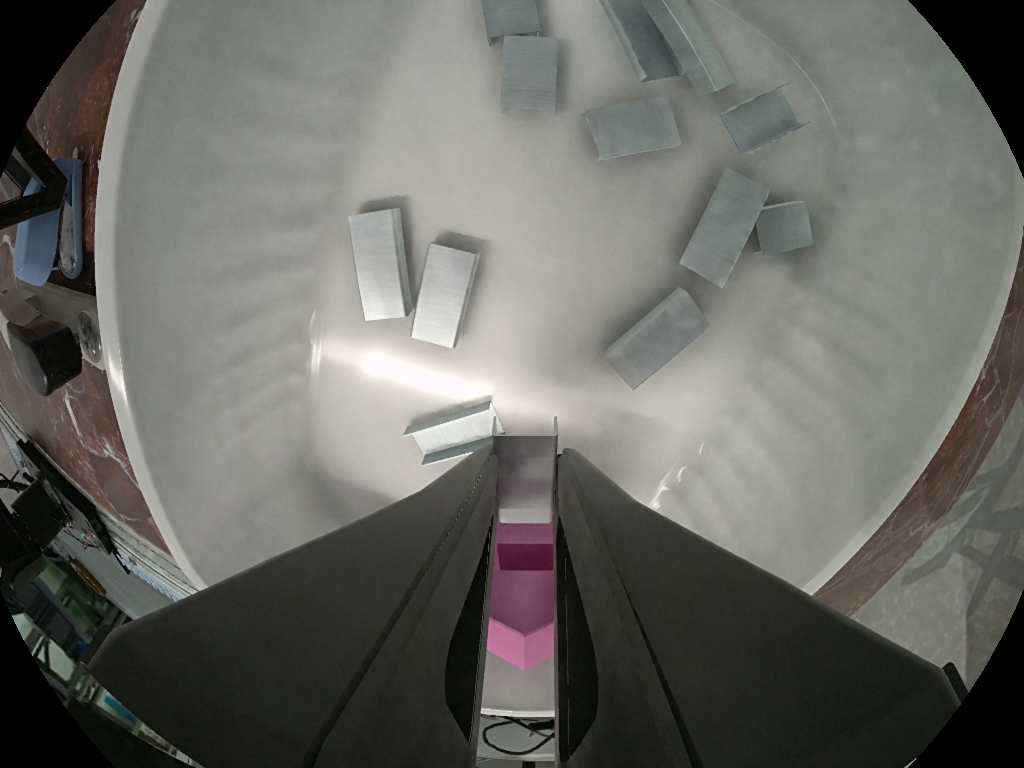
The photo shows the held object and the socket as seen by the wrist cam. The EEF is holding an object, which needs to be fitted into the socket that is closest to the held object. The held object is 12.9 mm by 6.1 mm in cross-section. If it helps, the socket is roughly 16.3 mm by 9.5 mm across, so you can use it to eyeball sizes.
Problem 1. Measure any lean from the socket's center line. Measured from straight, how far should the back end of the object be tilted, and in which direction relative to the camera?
6.7°, away from the camera
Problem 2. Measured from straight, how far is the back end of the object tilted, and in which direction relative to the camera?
6.7°, toward the camera
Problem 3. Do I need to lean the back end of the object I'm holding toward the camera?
No.
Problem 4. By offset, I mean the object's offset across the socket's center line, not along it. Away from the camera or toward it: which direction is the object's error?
Away from the camera.
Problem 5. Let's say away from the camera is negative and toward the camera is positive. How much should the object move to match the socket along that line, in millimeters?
+2.2 mm
